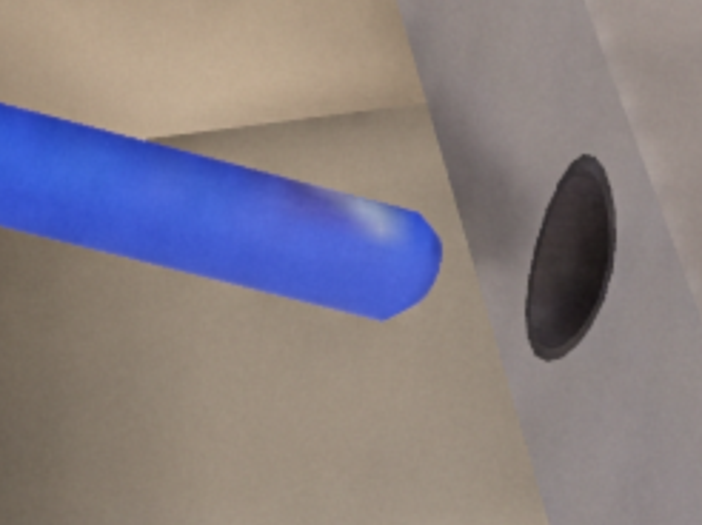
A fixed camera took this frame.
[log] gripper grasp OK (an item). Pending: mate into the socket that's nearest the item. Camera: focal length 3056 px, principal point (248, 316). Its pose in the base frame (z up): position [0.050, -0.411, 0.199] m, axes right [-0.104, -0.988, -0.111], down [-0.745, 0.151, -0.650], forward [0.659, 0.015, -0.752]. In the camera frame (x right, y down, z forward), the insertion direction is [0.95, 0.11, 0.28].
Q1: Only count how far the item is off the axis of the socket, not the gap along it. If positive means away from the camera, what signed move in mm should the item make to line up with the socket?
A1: +3.8 mm
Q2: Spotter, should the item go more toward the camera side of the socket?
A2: No
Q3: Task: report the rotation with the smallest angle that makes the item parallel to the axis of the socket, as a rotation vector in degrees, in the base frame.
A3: [-5, -2, 4]
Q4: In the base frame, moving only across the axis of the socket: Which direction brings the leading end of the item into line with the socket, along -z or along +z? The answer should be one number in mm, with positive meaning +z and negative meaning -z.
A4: -1.4
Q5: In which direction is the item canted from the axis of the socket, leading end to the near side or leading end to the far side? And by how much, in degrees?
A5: 1 degree to the far side
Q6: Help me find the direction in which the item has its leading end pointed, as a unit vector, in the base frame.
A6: [-0.07, -0.88, -0.47]
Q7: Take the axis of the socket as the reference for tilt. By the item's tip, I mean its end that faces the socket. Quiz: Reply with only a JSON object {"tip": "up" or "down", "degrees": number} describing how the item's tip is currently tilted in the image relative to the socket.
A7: {"tip": "down", "degrees": 7}
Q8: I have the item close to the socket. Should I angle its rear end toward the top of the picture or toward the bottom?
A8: Bottom
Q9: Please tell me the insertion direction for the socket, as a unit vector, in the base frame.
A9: [0.00, -0.92, -0.39]
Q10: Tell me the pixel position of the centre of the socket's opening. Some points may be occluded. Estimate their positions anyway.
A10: (568, 266)
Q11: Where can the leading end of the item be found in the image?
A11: (430, 275)
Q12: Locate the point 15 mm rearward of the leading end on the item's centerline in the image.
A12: (196, 216)
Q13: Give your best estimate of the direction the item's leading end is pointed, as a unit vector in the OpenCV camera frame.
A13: [0.93, 0.23, 0.30]
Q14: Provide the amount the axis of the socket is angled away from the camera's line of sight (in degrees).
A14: 68
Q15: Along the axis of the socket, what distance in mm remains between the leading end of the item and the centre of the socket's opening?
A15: 10.3 mm
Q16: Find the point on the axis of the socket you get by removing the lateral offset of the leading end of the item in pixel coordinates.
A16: (413, 246)
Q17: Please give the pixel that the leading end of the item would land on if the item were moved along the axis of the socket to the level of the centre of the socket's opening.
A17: (588, 295)
